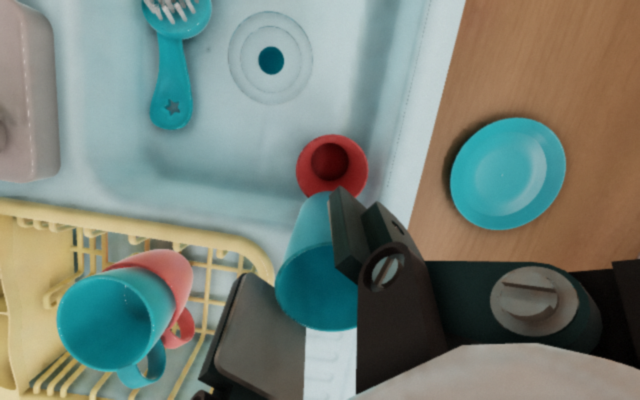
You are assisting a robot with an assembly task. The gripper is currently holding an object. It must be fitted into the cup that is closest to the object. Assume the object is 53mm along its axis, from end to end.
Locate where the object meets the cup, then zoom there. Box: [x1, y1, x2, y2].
[230, 70, 500, 340]
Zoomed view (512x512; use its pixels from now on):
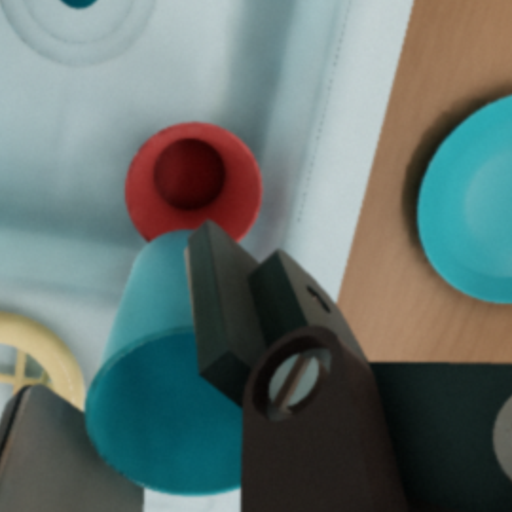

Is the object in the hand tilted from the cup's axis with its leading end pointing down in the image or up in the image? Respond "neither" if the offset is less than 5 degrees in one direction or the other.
up

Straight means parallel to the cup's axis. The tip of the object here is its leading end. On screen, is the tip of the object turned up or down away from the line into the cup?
up

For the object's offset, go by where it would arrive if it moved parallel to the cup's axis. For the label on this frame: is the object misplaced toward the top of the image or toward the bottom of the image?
Bottom

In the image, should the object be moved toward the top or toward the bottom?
Top
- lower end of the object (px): (186, 279)
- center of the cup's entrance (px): (193, 192)
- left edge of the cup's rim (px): (128, 192)
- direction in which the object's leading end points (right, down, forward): [0.00, -0.43, 0.90]
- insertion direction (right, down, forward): [0.01, -0.24, 0.97]
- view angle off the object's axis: 29 degrees

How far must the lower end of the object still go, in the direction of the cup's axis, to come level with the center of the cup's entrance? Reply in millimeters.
Can't tell exactly from nearly end-on: roughly 15 to 32 mm. A look from the side would help.
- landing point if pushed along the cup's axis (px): (185, 262)
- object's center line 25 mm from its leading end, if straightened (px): (189, 312)
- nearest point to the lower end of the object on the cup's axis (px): (195, 202)
